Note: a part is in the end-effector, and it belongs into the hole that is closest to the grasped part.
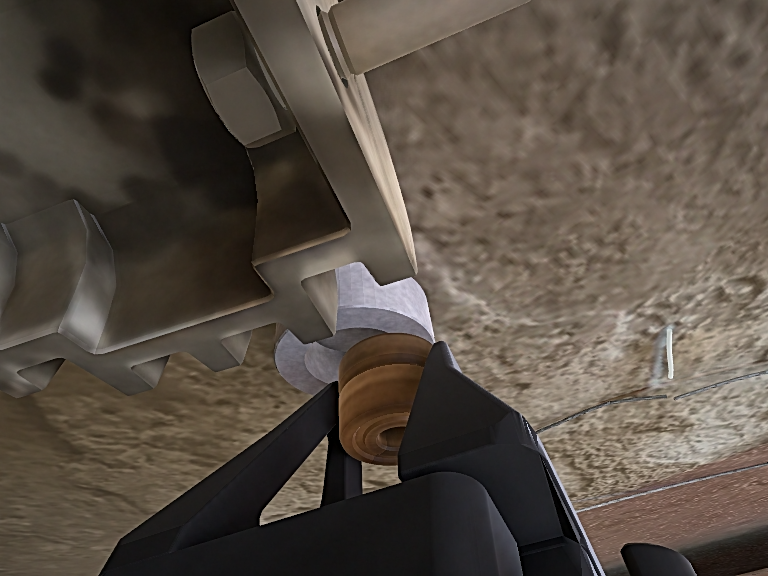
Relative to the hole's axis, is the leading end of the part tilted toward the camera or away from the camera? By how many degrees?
Away, 5°
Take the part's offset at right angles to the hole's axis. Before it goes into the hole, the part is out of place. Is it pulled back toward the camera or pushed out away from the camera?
Pulled back
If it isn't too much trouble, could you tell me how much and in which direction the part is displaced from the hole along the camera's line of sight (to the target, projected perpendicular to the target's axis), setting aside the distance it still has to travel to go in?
5 mm toward the camera
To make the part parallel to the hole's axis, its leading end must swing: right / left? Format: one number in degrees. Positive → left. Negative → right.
0
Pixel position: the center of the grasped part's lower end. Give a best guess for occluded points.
(390, 365)
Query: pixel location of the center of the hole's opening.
(356, 359)
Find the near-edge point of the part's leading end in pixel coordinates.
(388, 330)
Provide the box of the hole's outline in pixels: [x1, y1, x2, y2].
[304, 327, 406, 386]
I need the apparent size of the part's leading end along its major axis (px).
103 px
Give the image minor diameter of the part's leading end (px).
65 px
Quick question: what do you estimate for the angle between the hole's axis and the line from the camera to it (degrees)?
55°
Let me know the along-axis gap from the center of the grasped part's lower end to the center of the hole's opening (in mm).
7 mm
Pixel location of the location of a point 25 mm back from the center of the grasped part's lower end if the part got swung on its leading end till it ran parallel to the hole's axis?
(398, 438)
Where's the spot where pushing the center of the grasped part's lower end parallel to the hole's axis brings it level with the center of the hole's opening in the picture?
(388, 347)
